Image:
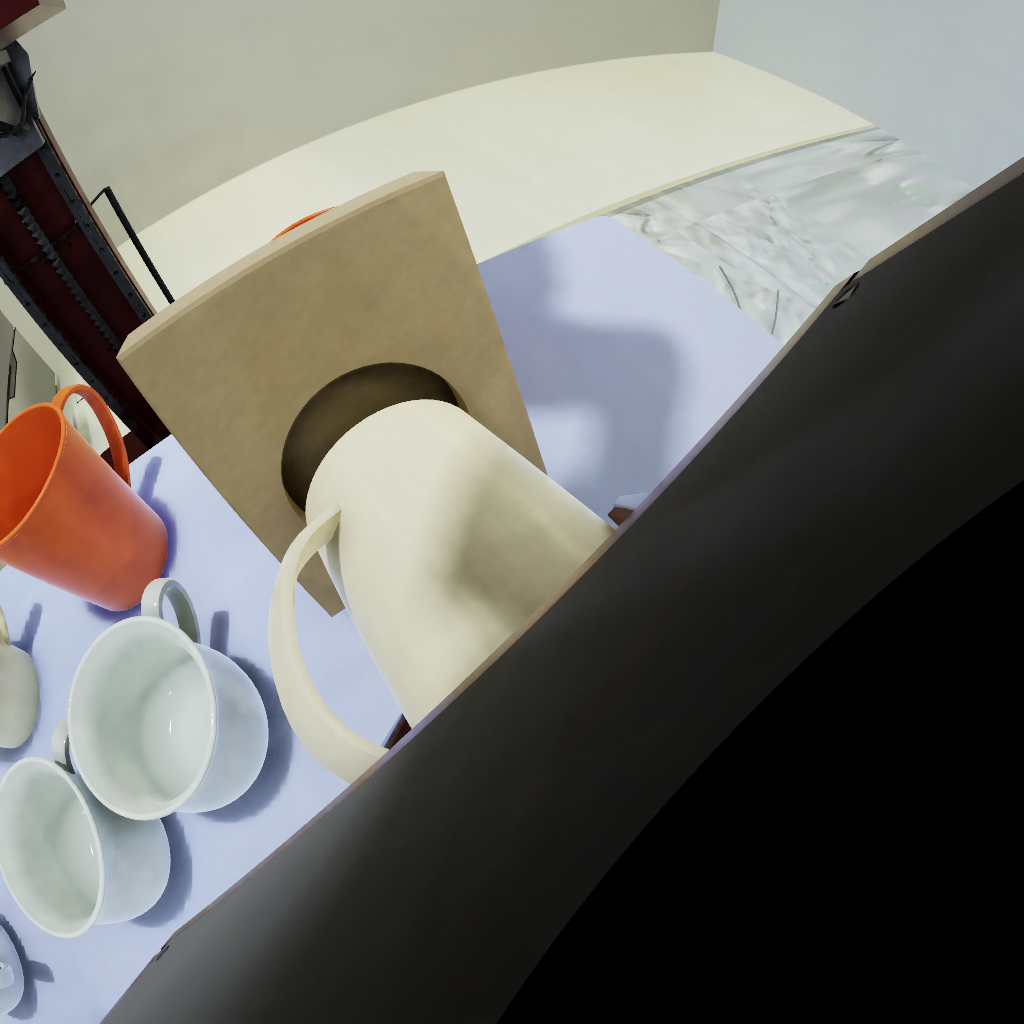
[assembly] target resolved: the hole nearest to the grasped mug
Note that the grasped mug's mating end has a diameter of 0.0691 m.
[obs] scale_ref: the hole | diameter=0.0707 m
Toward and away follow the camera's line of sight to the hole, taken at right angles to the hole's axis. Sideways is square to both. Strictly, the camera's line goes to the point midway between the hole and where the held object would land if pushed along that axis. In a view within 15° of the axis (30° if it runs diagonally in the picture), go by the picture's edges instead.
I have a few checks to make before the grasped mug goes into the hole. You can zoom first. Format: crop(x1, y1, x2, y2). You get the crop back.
crop(100, 150, 600, 650)
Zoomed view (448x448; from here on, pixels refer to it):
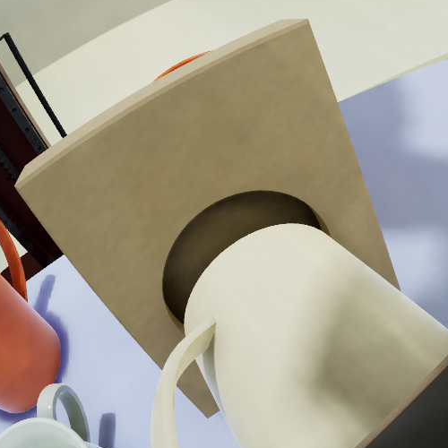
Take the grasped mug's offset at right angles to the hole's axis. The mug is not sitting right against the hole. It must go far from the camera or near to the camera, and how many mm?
Near to the camera, by 6.4 mm.
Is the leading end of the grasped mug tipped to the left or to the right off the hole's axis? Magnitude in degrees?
Left, 4°
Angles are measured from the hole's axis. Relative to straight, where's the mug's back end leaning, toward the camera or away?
It's leaning away from the camera.
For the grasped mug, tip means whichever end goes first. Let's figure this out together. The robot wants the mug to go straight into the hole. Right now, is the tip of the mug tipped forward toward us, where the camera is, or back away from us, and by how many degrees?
Forward toward us, 12 degrees.
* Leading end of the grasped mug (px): x=267, y=302
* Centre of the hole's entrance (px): x=252, y=277
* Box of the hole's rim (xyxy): [162, 190, 333, 352]
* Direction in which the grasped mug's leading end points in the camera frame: [-0.60, -0.61, 0.52]
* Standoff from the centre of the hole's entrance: 10.0 mm
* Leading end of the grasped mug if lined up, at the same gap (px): x=260, y=290
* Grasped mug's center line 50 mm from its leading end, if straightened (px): x=322, y=384
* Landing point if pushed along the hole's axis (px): x=258, y=289
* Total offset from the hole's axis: 6.4 mm
